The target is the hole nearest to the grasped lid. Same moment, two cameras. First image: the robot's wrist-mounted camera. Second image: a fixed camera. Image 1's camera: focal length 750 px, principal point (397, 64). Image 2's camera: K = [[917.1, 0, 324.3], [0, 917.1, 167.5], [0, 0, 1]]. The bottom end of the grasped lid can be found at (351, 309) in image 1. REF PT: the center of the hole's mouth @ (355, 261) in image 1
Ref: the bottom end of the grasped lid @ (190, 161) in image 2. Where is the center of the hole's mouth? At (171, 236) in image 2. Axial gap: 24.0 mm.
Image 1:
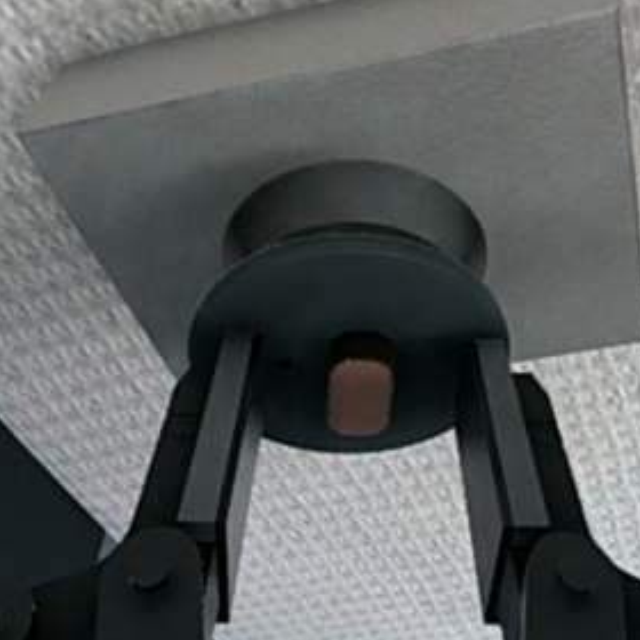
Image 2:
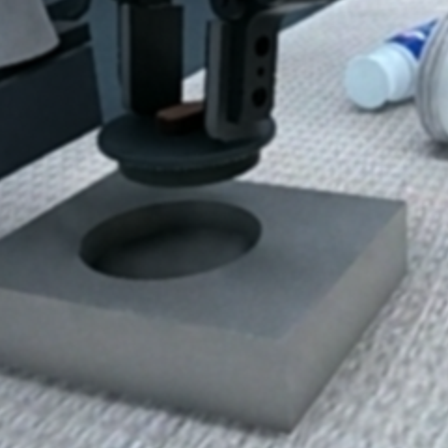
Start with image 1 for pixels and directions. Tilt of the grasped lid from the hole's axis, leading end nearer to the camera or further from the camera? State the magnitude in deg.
further, 1°

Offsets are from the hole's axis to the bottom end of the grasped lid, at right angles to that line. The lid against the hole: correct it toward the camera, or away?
away

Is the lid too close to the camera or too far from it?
Too close
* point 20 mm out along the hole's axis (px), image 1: (351, 332)
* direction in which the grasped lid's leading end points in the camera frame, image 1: [-0.03, -0.53, 0.85]
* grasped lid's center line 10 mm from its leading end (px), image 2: (187, 133)
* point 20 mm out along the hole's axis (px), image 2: (164, 183)
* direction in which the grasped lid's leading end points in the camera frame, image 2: [0.03, 0.93, 0.36]
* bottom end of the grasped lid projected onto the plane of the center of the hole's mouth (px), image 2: (197, 224)
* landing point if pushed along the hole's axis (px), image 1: (355, 224)

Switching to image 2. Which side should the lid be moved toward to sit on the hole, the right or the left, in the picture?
left

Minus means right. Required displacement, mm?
9.4 mm
